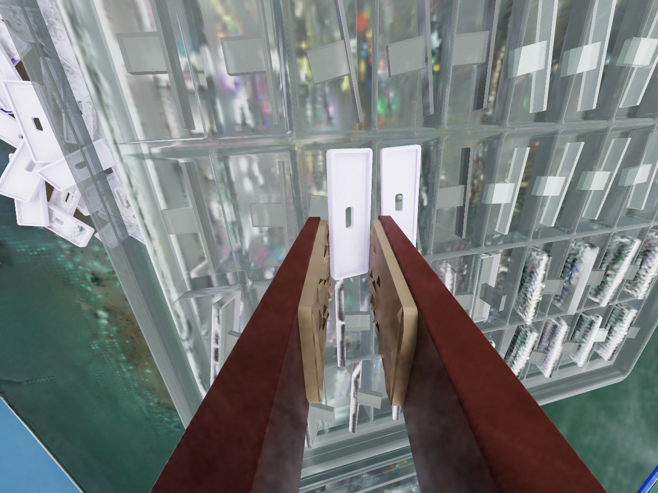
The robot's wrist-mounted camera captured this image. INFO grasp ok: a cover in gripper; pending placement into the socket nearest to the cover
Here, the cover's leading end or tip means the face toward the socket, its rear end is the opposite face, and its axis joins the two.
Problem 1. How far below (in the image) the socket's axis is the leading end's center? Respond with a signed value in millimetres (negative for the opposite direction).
0

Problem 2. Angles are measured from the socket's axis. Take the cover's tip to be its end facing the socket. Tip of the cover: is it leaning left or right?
Left.

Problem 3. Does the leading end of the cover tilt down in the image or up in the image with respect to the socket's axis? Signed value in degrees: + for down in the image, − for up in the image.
0

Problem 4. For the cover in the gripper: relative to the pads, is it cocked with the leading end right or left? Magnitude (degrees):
left, 26°

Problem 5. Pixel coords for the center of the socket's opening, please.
(340, 212)

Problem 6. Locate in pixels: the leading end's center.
(347, 216)

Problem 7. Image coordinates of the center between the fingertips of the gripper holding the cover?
(349, 253)

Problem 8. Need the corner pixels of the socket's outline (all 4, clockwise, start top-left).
(301, 144), (371, 140), (371, 264), (313, 273)

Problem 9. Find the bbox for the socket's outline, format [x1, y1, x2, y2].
[301, 140, 371, 273]

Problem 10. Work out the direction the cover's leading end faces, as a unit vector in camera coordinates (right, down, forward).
[-0.39, -0.32, 0.86]

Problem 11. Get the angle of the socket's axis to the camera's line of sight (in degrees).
19°

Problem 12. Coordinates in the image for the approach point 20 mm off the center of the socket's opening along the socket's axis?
(361, 229)

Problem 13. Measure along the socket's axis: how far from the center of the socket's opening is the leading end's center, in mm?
9 mm

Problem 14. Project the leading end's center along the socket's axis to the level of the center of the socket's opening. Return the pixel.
(339, 210)
